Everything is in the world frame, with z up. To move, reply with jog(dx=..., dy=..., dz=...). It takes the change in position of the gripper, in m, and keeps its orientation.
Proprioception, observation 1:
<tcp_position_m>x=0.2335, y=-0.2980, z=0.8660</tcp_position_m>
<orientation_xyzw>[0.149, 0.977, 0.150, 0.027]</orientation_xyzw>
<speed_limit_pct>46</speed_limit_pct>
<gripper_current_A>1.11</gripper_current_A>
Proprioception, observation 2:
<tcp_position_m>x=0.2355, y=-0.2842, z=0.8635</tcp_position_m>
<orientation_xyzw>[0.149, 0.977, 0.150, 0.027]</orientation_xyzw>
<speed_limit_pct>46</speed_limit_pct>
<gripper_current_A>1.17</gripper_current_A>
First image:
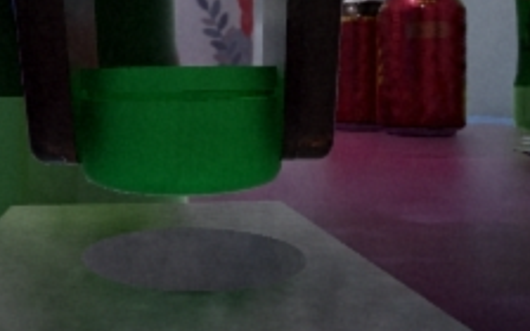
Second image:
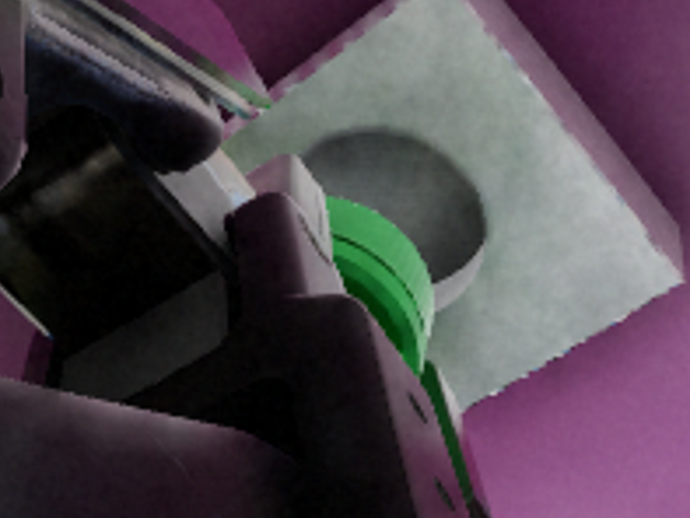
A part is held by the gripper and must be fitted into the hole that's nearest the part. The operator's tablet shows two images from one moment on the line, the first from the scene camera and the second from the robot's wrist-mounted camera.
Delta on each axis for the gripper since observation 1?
x=0.0020, y=0.0138, z=-0.0025

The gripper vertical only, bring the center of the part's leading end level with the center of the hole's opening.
jog(dx=0.0000, dy=0.0000, dz=-0.0091)

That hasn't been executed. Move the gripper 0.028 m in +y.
jog(dx=0.0000, dy=0.0280, dz=0.0000)
